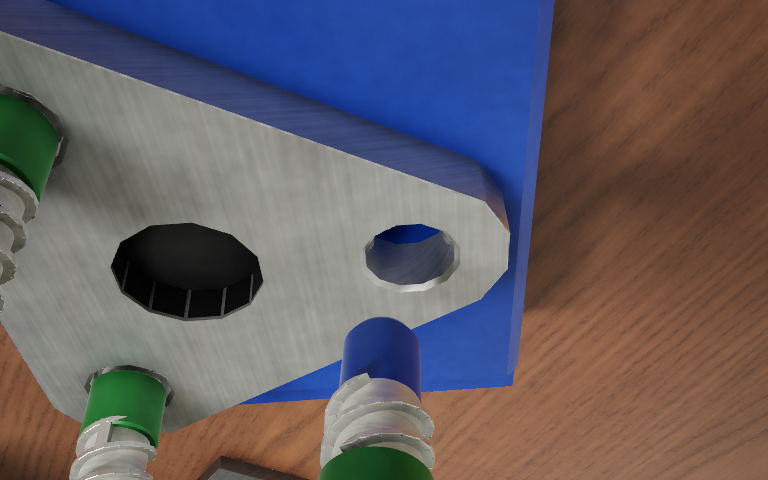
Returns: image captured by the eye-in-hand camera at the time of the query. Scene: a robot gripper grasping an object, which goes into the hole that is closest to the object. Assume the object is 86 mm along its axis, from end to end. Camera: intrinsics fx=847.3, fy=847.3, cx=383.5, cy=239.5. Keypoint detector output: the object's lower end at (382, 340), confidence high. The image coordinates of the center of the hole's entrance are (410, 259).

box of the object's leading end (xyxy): [348, 313, 416, 366]
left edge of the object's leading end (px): (348, 341)
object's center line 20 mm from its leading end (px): (379, 408)
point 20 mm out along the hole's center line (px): (416, 327)
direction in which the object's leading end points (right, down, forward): [0.02, -0.54, 0.84]
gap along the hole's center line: 26.2 mm
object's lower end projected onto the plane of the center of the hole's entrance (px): (377, 248)

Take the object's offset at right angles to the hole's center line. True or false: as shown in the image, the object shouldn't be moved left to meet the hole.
True

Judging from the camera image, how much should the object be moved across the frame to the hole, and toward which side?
7.5 mm toward the right

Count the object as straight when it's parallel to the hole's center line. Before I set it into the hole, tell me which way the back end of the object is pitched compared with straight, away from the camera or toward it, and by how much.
Toward the camera by 13.9°

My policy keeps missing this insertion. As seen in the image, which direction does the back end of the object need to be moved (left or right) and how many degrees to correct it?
Right, 3.1 degrees

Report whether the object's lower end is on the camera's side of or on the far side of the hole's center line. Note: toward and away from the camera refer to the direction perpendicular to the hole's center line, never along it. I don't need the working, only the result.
camera's side
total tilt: 14.3 degrees
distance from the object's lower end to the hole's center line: 8.8 mm
